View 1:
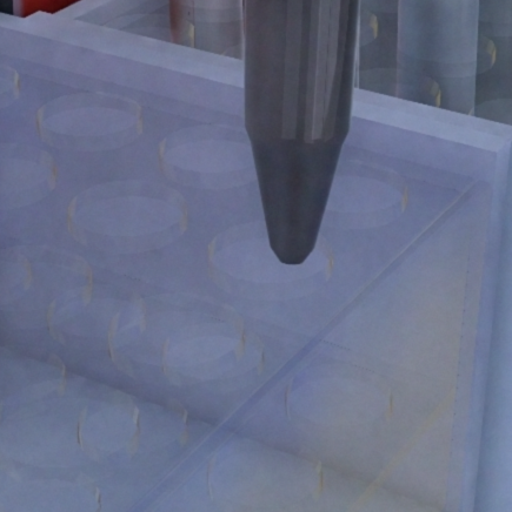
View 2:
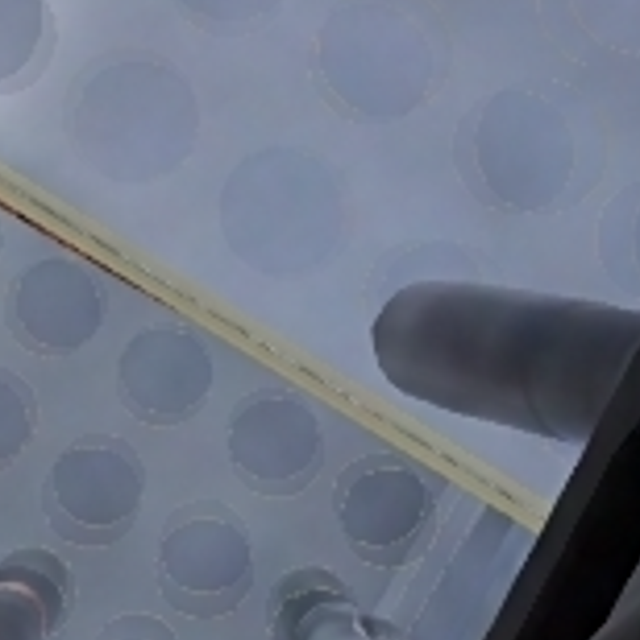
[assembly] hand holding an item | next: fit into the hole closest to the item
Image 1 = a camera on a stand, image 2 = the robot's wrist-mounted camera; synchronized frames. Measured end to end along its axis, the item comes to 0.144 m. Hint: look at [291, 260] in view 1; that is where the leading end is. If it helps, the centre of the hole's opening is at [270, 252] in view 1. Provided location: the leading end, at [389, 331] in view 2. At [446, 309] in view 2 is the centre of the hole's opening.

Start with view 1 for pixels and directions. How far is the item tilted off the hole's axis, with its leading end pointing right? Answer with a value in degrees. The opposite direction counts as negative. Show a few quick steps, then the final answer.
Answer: Leading end at [291, 260]
20 mm back along its center line: [300, 58]
If it were straight, that would be at [301, 72]
The difference has a component of 1.6 px left
At about 10.82 px/mm, that's 1.6 / 10.82 = 0.1 mm
Its tail end leans asin(0.1 / 20) = 0° that way
Answer: 0
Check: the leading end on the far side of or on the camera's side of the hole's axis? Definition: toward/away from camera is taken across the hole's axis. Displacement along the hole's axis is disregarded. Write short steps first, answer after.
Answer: Leading end at [291, 260], hole at [270, 252]
Gap along the axis ≈ 2.2 mm
Pushed straight in, it lands at [290, 280]
Its miss has a component of 27.1 px towards the camera
Scale that way ≈ 5.12 px/mm
Offset = 27.1 / 5.12 = 5.3 mm
Answer: Camera's side
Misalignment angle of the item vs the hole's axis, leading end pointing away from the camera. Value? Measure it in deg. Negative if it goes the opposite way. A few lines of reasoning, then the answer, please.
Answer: If it were straight, the item would be seen about 60° from end-on
It's seen about 72° from end-on
Its tail end leans 72 - 60 = 12° away from the camera, so its leading end points towards the camera
Answer: -12
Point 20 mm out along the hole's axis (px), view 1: [278, 70]
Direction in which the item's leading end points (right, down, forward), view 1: [-0.03, 0.96, 0.28]
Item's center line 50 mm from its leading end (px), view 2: [558, 367]
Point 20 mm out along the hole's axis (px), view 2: [461, 320]
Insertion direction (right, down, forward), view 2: [-0.04, 0.20, 0.98]
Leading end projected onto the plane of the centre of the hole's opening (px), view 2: [388, 330]
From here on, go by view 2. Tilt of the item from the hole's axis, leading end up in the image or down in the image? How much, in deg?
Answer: 0°
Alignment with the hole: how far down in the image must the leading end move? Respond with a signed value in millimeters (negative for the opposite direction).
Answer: -1.9
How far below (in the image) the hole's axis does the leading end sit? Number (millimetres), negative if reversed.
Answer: 1.9
